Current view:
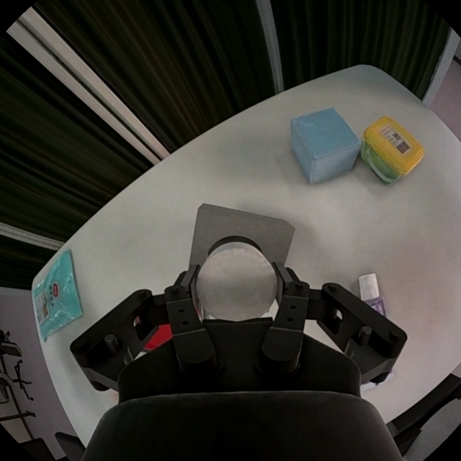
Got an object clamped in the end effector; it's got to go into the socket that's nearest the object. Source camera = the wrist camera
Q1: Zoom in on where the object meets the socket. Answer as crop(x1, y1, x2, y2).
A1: crop(170, 170, 320, 320)
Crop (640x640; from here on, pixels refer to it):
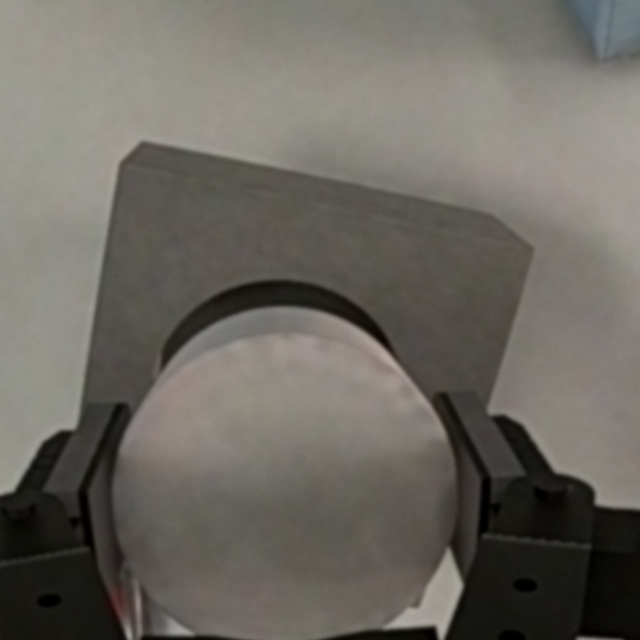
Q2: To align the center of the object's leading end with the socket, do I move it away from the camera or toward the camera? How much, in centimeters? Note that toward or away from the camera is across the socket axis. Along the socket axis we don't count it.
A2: Away, 0.60 cm
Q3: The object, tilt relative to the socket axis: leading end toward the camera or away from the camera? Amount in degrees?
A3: Away, 11 degrees
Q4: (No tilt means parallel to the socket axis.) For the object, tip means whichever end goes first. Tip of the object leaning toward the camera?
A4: No
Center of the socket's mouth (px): [277, 401]
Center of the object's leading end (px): [282, 444]
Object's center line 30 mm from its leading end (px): [284, 492]
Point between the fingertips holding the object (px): [283, 455]
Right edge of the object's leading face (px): [420, 434]
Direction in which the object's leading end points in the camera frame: [0.01, -0.06, 1.00]
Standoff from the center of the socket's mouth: 3.43 cm
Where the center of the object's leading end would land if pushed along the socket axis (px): [278, 377]
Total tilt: 11 degrees
